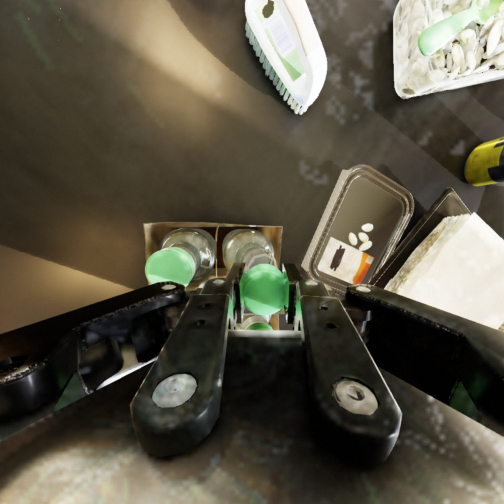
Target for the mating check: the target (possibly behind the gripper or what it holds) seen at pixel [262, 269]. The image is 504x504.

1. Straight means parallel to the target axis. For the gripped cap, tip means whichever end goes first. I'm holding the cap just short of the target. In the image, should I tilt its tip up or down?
Down

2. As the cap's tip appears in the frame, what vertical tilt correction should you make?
Tip tilted down

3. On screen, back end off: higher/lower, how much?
Lower, 5°

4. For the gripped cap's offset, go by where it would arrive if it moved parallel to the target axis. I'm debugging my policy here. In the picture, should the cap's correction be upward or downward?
Upward

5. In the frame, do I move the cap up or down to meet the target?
up

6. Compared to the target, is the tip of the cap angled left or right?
Right.

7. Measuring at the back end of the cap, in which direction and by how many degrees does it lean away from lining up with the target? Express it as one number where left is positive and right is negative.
+11°

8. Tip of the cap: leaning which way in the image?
Right
